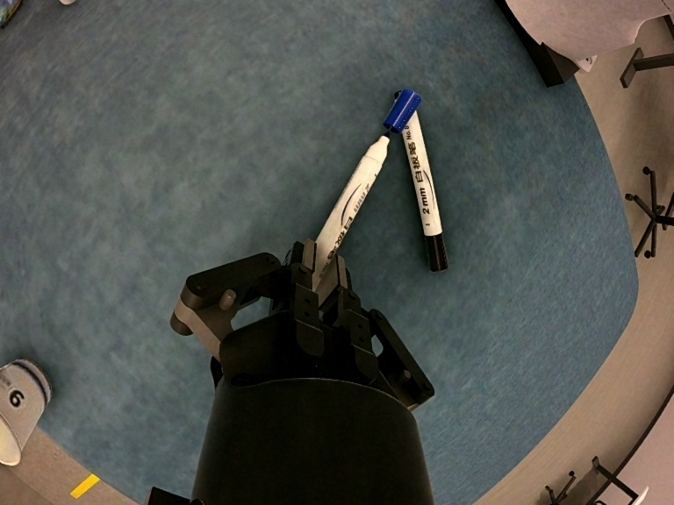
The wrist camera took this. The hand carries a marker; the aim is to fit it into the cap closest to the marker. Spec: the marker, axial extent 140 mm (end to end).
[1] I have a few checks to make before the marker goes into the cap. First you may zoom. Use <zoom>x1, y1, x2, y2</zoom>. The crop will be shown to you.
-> <zoom>330, 90, 430, 190</zoom>
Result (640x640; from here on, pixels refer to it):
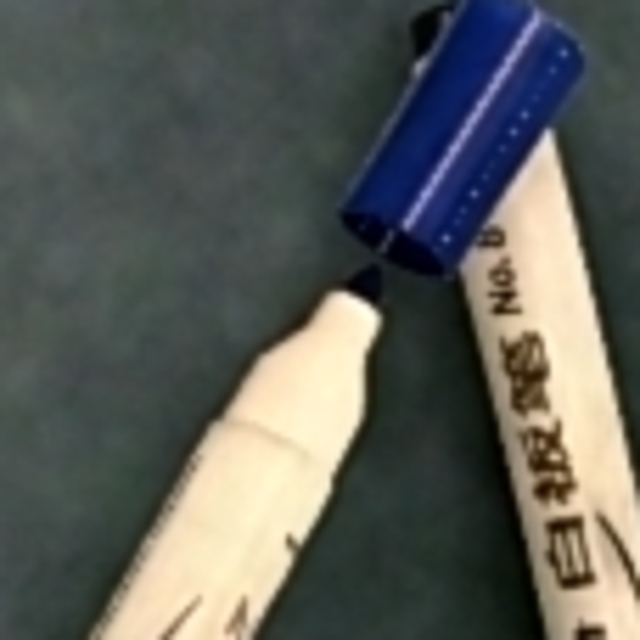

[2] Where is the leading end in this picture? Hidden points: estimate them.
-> (376, 268)

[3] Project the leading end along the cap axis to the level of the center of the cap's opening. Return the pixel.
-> (389, 246)

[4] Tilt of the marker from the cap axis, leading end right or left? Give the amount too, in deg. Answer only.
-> Left, 2 deg

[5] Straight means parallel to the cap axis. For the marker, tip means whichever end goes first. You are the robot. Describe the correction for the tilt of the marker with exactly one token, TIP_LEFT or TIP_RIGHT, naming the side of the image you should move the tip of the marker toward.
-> TIP_RIGHT

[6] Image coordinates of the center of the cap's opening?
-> (394, 244)

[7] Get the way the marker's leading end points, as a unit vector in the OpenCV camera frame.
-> [0.48, -0.88, 0.06]

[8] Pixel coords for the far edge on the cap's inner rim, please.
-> (386, 257)

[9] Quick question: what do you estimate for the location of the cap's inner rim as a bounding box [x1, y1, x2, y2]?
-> [342, 211, 445, 277]

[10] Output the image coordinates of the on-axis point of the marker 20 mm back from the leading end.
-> (296, 411)

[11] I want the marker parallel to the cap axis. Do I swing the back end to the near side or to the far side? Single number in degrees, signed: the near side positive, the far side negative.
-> -12

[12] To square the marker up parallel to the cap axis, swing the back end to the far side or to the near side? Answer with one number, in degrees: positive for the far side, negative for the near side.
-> 12

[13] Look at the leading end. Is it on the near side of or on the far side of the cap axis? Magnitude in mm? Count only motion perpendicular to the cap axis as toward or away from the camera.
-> Unclear from this view: probably between 7.0 mm to the near side and 4.0 mm to the far side. A closer look or another angle would help.

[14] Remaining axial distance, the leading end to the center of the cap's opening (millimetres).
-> 3.0 mm
